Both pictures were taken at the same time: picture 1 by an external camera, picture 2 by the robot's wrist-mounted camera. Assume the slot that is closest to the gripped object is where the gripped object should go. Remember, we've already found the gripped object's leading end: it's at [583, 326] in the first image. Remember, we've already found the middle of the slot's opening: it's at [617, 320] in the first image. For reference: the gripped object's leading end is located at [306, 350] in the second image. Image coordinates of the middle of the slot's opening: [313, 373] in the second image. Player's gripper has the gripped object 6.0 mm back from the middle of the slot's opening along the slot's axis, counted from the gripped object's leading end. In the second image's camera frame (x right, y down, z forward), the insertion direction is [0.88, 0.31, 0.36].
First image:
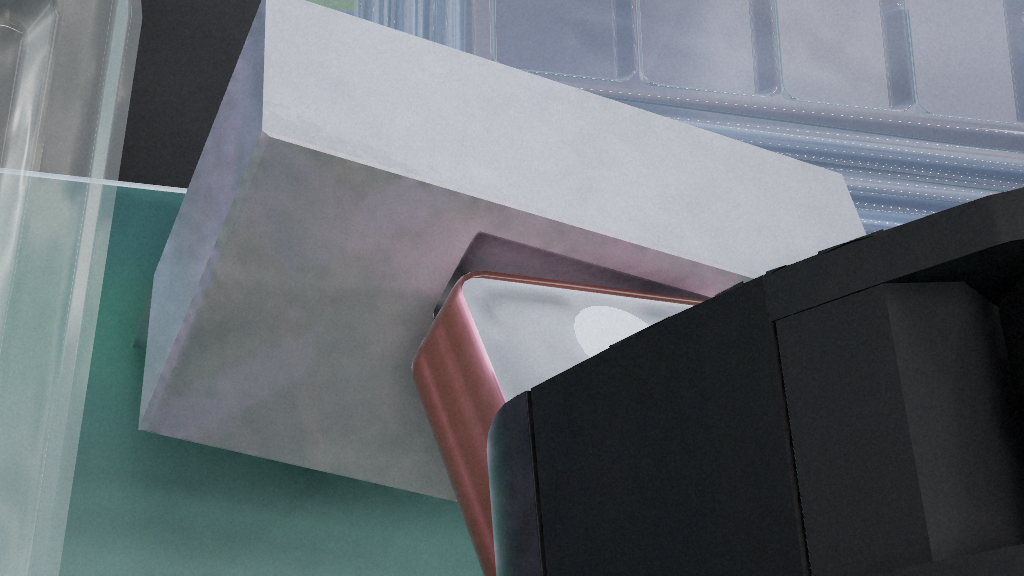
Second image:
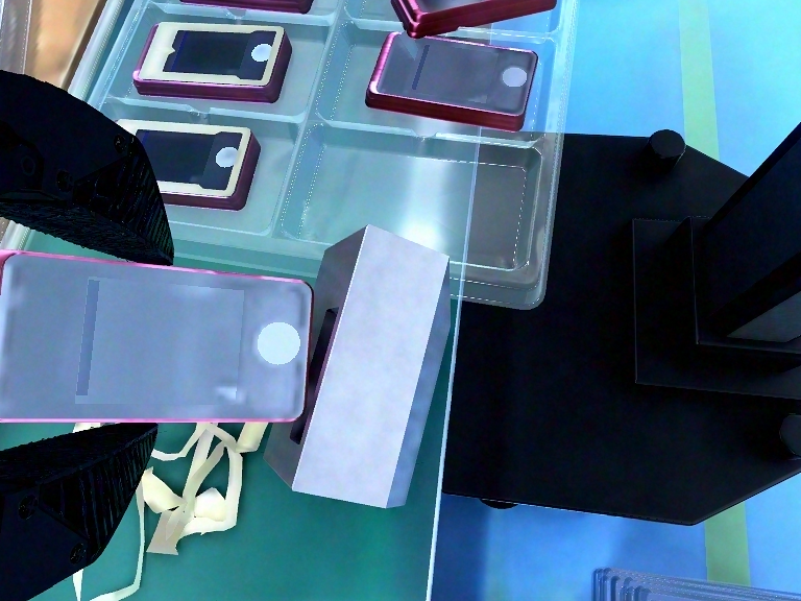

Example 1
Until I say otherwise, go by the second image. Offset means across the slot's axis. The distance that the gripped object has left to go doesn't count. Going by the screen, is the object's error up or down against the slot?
The error is up on the screen.

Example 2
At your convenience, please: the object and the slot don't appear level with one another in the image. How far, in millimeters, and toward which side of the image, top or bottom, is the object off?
Toward the top, 7.6 mm

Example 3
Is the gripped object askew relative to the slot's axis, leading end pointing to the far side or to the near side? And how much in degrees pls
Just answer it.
far side, 1 degree

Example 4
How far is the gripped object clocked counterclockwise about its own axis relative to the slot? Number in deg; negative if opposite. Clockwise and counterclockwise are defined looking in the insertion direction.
-1

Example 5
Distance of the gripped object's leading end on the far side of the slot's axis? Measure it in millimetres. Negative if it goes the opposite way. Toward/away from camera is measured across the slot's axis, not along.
-1.6

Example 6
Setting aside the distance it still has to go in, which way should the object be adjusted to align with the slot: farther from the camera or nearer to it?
Farther

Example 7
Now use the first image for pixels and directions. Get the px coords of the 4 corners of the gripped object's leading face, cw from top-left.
[458, 264], [744, 302], [691, 379], [411, 351]

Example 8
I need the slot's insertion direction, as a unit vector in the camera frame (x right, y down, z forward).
[-0.10, -0.65, 0.75]

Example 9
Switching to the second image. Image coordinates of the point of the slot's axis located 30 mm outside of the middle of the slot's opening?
[237, 352]

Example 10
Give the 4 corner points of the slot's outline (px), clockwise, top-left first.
[326, 309], [339, 306], [299, 445], [289, 438]

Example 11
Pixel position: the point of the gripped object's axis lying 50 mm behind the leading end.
[164, 343]

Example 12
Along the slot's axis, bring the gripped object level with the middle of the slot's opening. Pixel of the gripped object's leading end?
[320, 354]

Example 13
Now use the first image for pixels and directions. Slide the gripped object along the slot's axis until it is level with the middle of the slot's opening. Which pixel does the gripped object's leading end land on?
[577, 298]
